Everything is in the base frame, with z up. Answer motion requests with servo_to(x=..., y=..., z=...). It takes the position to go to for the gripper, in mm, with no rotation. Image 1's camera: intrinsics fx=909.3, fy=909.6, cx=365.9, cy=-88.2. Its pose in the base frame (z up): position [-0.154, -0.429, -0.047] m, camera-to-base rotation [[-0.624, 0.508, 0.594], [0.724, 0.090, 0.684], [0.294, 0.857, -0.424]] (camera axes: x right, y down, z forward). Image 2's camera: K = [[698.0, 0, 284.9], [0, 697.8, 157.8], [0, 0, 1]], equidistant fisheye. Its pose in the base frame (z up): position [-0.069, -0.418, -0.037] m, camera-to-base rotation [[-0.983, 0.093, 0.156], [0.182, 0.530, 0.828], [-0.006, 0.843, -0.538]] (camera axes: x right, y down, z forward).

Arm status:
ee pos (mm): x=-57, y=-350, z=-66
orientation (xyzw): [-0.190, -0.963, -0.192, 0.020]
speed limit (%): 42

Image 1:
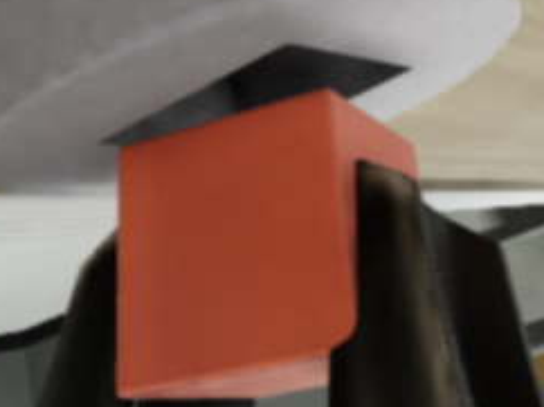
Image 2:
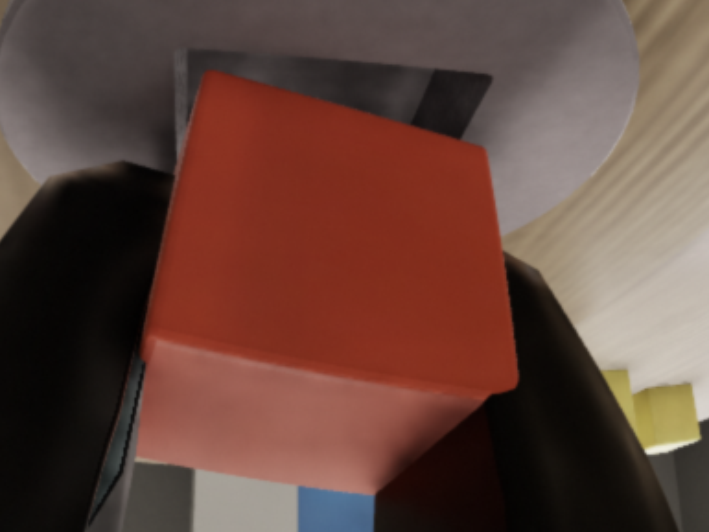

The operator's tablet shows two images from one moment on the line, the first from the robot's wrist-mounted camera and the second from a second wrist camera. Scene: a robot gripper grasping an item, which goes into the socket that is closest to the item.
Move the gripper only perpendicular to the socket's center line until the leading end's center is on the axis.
servo_to(x=-58, y=-351, z=-66)
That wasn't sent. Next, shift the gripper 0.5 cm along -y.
servo_to(x=-57, y=-355, z=-66)
